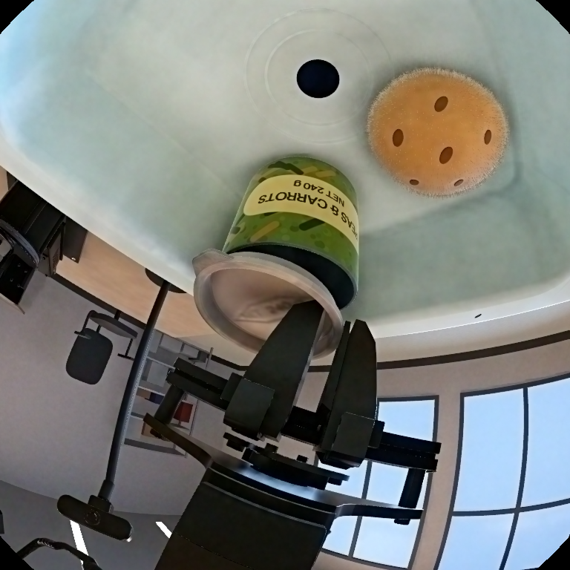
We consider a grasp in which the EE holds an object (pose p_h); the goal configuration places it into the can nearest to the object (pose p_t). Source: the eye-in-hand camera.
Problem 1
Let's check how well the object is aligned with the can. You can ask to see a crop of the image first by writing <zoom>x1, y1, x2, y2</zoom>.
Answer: <zoom>160, 180, 440, 460</zoom>
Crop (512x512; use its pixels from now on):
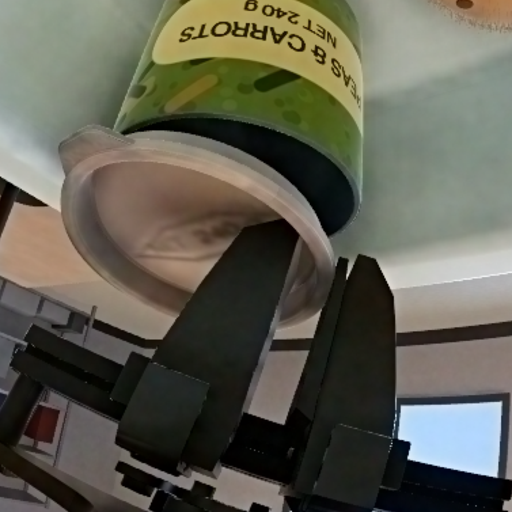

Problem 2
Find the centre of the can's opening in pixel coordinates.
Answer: [229, 197]

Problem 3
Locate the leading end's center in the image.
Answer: [201, 228]

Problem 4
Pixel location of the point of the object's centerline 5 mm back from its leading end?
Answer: [194, 245]

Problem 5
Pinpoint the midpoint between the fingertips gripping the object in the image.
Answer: [316, 264]

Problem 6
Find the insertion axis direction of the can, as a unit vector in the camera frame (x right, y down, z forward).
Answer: [0.17, -0.85, 0.49]

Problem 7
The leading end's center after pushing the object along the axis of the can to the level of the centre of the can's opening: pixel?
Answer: [208, 193]

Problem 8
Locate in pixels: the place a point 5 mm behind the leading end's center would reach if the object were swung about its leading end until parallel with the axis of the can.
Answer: [196, 248]

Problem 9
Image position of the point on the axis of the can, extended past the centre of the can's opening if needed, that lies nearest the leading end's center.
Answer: [222, 232]

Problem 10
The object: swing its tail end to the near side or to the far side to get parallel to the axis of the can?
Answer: far side

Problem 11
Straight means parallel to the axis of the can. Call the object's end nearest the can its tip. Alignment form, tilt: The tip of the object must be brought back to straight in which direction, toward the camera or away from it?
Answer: The tip must be brought back 11° toward the camera.

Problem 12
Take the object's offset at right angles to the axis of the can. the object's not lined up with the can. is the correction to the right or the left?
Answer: to the right

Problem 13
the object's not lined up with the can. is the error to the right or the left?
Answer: to the left

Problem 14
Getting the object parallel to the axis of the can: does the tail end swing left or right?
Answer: right

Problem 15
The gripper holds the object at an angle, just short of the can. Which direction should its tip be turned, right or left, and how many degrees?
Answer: Left, 7 degrees
